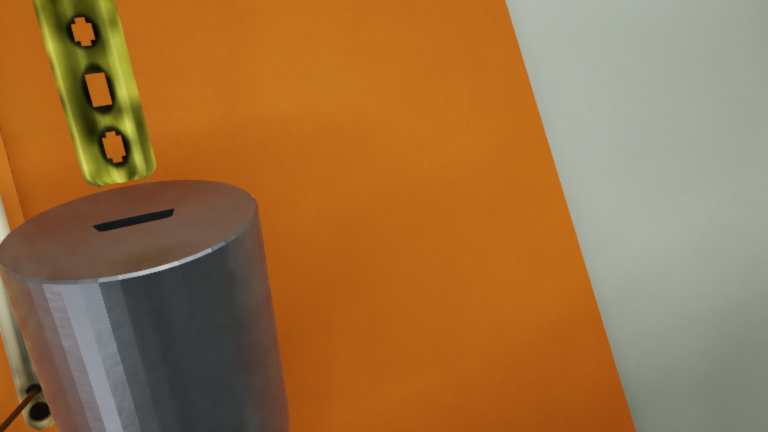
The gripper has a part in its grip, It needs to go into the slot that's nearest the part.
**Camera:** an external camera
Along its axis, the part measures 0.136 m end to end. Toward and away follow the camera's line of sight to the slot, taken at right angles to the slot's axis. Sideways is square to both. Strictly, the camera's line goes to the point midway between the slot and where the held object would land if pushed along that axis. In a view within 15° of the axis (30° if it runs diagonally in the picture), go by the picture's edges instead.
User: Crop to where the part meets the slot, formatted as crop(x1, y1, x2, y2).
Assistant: crop(0, 0, 320, 320)
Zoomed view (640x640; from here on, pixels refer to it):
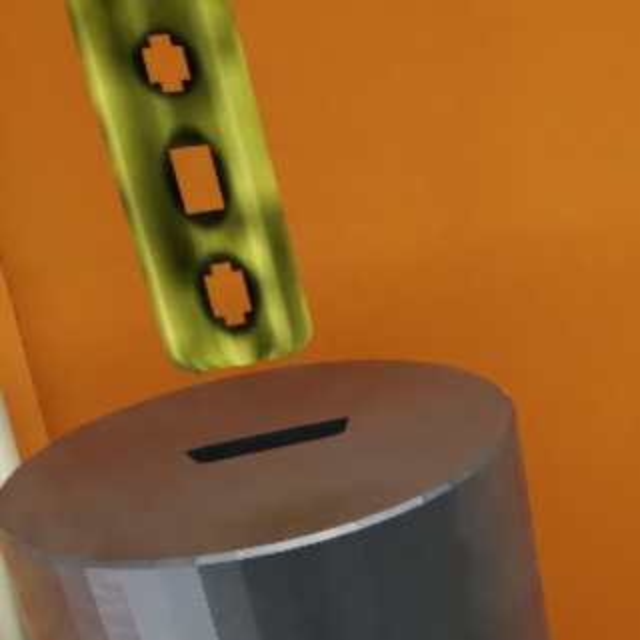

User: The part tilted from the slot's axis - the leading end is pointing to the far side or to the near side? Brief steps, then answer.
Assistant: If it were straight, the part would be seen about 73° from end-on
It's seen about 82° from end-on
Its rear end leans 82 - 73 = 9° to the far side, so its leading end points to the near side
Answer: near side

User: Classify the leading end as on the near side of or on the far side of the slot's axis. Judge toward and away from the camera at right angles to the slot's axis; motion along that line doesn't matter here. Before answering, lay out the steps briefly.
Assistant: Leading end at (247, 363), slot at (270, 440)
Gap along the axis ≈ 10.5 mm
Pushed straight in, it lands at (271, 460)
Its miss has a component of 19.1 px to the near side
Scale that way ≈ 3.43 px/mm
Offset = 19.1 / 3.43 = 5.6 mm
Answer: near side

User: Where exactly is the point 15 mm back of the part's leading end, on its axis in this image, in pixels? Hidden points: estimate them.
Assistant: (205, 211)

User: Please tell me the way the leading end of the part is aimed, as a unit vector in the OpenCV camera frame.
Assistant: [0.14, 0.95, 0.27]

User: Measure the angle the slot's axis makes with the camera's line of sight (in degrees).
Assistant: 69

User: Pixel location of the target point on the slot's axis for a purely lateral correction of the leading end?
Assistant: (247, 347)
